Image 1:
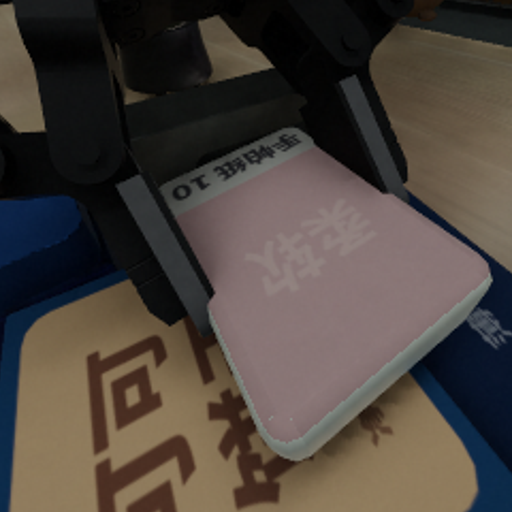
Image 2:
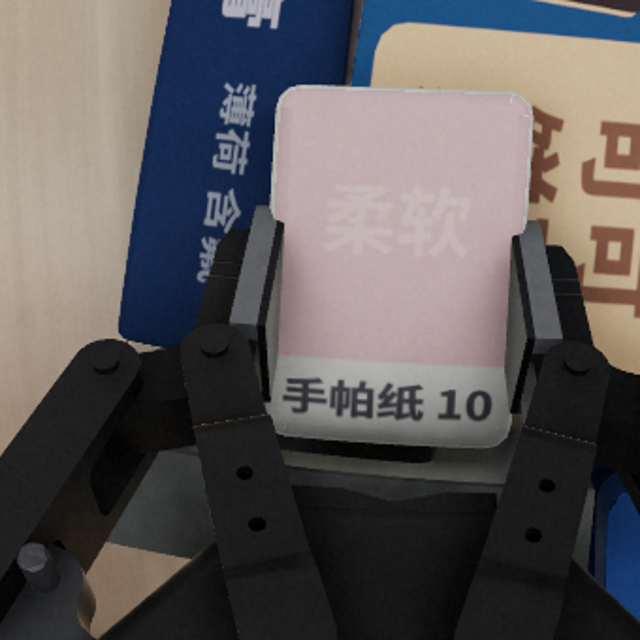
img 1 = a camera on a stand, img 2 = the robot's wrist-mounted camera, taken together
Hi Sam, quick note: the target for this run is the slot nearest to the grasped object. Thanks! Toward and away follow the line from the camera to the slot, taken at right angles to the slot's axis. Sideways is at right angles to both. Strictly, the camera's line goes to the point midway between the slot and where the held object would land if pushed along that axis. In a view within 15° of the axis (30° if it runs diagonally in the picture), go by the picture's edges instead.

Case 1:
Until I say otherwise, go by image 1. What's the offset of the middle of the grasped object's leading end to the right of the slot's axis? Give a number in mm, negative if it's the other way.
-12.6
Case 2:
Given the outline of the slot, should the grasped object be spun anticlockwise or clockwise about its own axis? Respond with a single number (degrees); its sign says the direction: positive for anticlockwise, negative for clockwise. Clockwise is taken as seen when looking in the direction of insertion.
-7
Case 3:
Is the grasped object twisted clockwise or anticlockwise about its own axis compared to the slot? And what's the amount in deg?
anticlockwise, 7°
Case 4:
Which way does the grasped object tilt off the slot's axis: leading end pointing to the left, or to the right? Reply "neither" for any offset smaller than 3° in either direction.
neither
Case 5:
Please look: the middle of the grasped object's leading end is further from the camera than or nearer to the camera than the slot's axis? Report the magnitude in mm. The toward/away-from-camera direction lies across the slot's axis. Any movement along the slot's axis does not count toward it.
nearer, 9.5 mm
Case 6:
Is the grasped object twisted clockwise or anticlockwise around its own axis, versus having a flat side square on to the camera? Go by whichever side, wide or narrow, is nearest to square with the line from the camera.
clockwise
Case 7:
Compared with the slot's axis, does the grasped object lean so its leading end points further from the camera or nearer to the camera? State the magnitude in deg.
nearer, 1°
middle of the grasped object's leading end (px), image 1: (233, 174)
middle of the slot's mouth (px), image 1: (267, 161)
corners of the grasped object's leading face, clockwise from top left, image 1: (155, 184), (289, 122), (294, 167), (177, 226)
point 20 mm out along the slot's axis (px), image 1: (297, 191)
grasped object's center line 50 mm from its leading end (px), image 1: (318, 283)
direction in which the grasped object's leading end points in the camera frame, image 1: [-0.50, -0.58, 0.64]
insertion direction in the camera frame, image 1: [-0.50, -0.57, 0.65]
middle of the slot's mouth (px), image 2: (314, 439)
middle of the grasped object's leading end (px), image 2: (383, 436)
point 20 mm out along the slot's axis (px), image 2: (319, 353)
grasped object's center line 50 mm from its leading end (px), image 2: (398, 212)
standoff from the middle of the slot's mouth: 2.8 mm
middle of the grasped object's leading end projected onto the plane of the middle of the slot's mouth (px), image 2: (383, 448)
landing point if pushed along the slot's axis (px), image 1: (229, 170)
